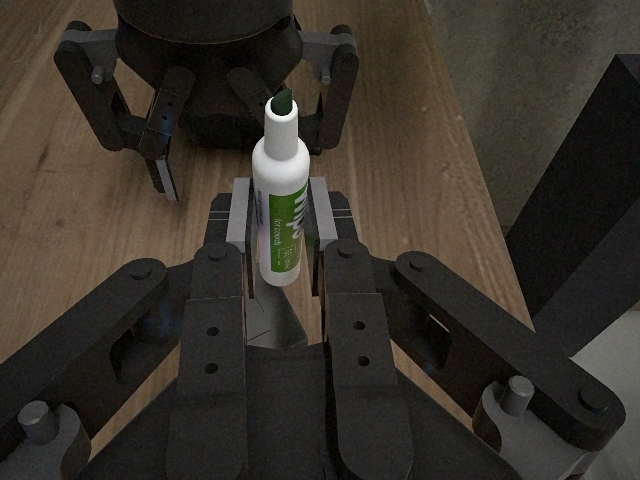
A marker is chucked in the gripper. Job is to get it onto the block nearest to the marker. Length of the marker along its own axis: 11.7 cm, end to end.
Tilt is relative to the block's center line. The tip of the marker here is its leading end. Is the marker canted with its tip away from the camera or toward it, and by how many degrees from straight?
Tip away from the camera, 13°

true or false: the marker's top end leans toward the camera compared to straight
true

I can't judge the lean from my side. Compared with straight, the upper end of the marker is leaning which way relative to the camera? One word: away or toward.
toward

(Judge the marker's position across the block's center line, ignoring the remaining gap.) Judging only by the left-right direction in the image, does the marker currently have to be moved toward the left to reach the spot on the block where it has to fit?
Yes

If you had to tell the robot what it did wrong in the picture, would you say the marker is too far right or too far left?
I'd say it's too far right.

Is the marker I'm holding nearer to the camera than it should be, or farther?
It's farther than it should be.

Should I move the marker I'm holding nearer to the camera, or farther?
I should move it nearer.

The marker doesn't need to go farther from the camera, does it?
No, it doesn't.
